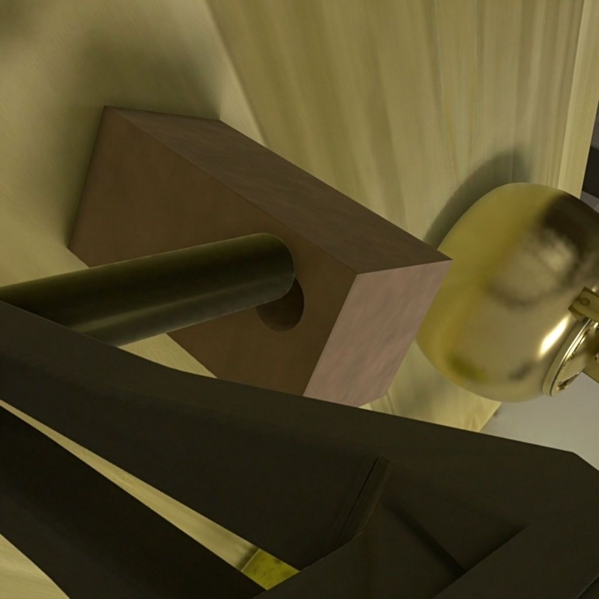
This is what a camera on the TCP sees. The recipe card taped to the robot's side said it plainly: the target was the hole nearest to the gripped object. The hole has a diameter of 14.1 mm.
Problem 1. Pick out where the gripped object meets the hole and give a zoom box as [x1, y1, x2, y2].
[90, 120, 440, 470]
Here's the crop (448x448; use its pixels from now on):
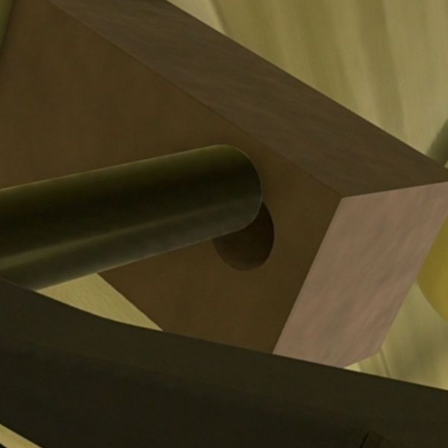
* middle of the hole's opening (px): [241, 230]
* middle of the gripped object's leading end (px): [228, 187]
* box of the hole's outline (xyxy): [210, 189, 274, 271]
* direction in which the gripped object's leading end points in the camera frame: [0.58, -0.21, 0.79]

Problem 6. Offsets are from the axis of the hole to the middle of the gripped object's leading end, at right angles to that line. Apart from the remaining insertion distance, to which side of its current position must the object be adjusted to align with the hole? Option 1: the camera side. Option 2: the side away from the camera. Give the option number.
2

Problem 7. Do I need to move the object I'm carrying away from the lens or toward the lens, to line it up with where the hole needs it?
I need to move it away from the lens.
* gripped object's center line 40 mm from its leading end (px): [24, 244]

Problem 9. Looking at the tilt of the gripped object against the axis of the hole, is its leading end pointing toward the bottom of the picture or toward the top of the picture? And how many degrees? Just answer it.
up, 6 degrees
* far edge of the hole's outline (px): [210, 234]
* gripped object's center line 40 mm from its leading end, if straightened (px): [16, 212]
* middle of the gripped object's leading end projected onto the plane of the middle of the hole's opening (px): [278, 181]
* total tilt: 6 degrees
